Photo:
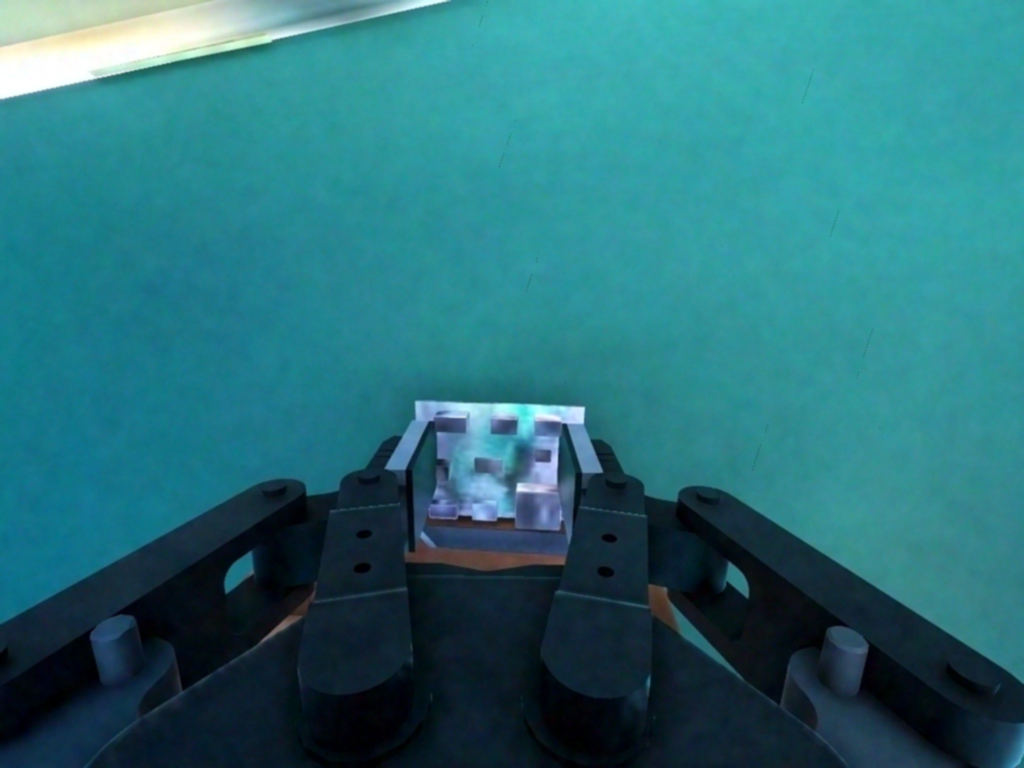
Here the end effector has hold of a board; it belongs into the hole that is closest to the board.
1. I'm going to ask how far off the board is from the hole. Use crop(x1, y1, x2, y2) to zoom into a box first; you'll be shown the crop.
crop(380, 270, 700, 590)
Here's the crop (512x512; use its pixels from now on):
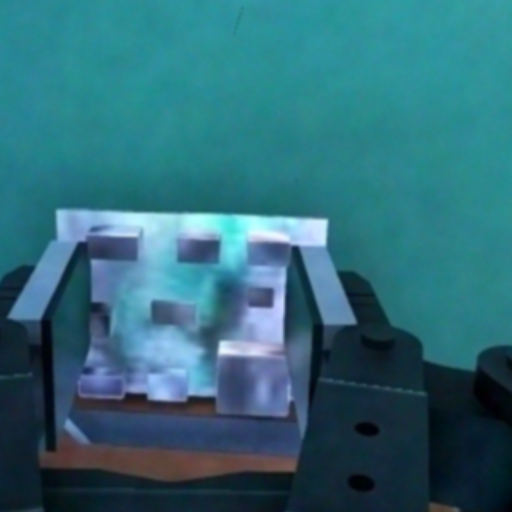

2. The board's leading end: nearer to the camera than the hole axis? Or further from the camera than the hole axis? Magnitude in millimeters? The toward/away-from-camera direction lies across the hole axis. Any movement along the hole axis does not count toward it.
8 mm further

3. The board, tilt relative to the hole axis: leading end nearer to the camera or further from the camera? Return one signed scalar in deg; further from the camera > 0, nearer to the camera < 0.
0.1
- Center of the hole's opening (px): [205, 432]
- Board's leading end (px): [187, 403]
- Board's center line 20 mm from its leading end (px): [188, 309]
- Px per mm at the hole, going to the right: 5.2
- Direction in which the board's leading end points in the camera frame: [-0.02, 0.97, 0.24]
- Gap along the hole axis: 2 mm
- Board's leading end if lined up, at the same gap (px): [205, 424]
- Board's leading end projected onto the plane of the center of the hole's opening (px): [186, 411]
